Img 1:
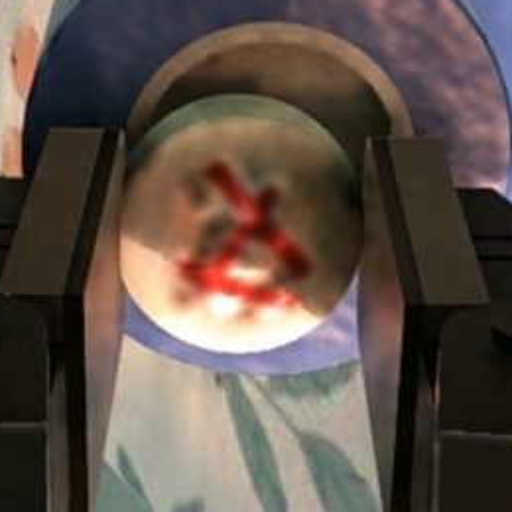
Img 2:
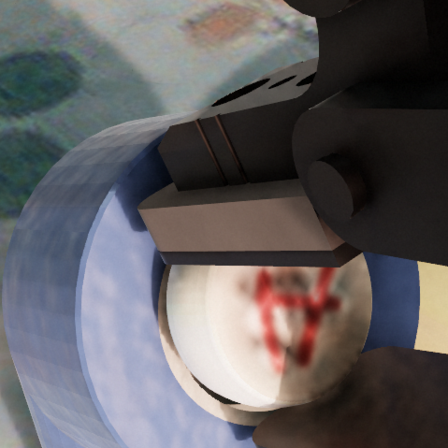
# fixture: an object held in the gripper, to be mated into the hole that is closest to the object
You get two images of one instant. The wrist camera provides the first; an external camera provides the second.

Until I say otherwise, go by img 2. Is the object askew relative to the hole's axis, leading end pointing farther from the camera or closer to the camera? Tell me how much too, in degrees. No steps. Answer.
4.6 degrees closer

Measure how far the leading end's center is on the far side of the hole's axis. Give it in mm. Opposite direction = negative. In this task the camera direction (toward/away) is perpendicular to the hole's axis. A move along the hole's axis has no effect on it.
-4.7
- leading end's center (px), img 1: (238,207)
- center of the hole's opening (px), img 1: (269,162)
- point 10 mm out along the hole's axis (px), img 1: (273,203)
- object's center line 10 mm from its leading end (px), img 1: (238,239)
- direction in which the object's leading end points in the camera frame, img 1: [-0.03, -0.31, 0.95]
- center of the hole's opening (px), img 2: (265,308)
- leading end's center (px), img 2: (246,301)
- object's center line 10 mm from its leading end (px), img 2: (298,301)
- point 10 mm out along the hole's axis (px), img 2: (309,314)
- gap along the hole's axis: 3.2 mm
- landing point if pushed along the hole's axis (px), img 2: (233,299)
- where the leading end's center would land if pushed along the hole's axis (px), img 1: (237,194)

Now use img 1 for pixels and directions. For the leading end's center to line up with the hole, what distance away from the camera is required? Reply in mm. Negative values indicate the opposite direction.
-3.2

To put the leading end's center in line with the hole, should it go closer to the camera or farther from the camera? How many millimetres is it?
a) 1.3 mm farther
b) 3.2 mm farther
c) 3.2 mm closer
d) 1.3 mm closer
c
